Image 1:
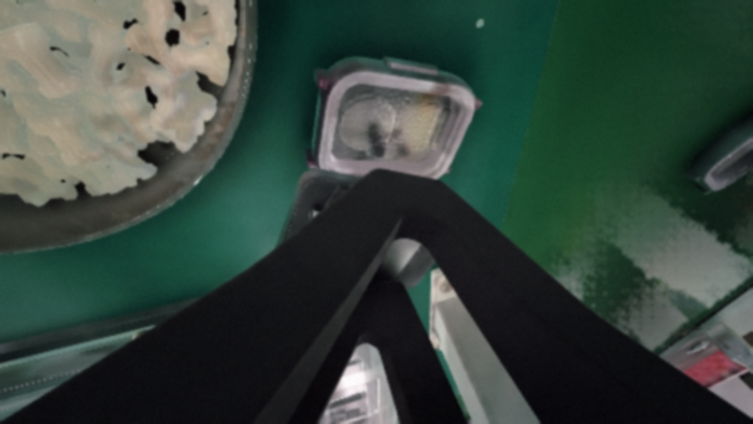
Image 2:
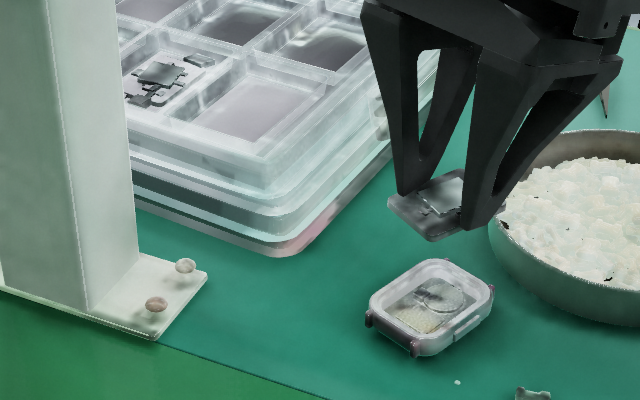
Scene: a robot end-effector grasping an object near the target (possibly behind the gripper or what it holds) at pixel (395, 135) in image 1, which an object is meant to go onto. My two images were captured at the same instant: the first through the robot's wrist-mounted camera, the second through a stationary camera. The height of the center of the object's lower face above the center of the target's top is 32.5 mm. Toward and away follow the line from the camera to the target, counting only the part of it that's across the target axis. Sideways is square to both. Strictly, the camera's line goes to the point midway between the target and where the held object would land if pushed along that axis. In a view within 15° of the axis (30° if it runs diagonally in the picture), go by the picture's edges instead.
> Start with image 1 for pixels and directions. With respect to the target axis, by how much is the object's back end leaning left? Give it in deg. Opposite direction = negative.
-1

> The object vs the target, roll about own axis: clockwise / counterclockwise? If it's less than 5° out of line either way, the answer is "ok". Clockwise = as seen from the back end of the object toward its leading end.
clockwise

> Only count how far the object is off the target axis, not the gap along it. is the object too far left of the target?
yes

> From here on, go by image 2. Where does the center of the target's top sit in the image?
(431, 299)

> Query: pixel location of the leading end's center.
(446, 207)

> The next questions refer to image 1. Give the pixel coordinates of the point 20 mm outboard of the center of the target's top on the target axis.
(421, 175)

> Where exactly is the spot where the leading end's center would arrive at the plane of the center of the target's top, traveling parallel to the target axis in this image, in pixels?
(340, 155)

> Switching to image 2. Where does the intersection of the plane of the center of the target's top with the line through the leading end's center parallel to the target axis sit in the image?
(441, 272)

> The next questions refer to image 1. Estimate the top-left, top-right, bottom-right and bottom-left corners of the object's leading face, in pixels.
(303, 164), (469, 198), (409, 280), (265, 275)

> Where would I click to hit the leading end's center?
(369, 236)

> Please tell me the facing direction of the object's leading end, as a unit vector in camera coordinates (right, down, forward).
[-0.29, -0.66, 0.69]

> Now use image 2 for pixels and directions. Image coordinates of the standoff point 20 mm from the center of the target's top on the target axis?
(434, 259)

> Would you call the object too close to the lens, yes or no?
No

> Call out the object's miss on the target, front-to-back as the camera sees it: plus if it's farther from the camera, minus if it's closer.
+16.9 mm
